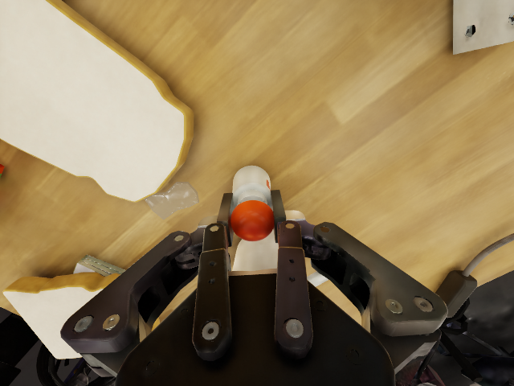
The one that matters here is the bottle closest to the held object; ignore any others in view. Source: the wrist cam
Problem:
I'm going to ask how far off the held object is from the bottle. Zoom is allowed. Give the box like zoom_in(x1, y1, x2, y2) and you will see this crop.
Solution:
zoom_in(190, 140, 290, 240)
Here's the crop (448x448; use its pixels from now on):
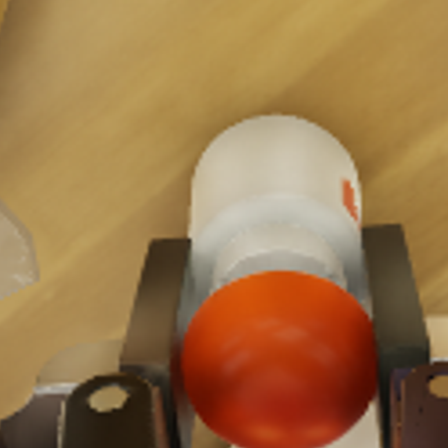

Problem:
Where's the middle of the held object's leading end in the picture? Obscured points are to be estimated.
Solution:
(281, 352)

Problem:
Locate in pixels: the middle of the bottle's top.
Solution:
(279, 312)

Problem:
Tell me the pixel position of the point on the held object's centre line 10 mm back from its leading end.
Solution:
(281, 392)

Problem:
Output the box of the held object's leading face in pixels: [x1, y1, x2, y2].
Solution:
[183, 267, 378, 430]

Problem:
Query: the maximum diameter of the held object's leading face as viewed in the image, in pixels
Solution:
195 px

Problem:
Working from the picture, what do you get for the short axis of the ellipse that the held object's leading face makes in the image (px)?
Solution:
161 px

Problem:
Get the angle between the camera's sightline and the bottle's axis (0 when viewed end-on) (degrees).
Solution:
29°

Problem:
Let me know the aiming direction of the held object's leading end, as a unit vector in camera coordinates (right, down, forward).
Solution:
[-0.02, -0.46, 0.89]

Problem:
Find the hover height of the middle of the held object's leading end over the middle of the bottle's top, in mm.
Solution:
6.7 mm

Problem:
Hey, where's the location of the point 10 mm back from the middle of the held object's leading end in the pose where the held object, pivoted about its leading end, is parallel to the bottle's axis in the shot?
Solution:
(282, 390)

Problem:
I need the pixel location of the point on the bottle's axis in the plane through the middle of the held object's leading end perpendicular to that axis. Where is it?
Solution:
(280, 334)

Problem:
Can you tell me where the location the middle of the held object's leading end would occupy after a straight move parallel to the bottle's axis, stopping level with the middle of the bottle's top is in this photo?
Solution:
(280, 330)

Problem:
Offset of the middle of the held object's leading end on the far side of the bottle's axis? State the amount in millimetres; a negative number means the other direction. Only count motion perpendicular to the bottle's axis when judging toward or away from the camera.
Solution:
+3.3

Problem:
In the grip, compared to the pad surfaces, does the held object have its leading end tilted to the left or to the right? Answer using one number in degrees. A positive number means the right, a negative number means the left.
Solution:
0

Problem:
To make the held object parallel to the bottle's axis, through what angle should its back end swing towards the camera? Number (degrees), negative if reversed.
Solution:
+3

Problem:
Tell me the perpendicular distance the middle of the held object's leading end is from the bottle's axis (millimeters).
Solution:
3.3 mm
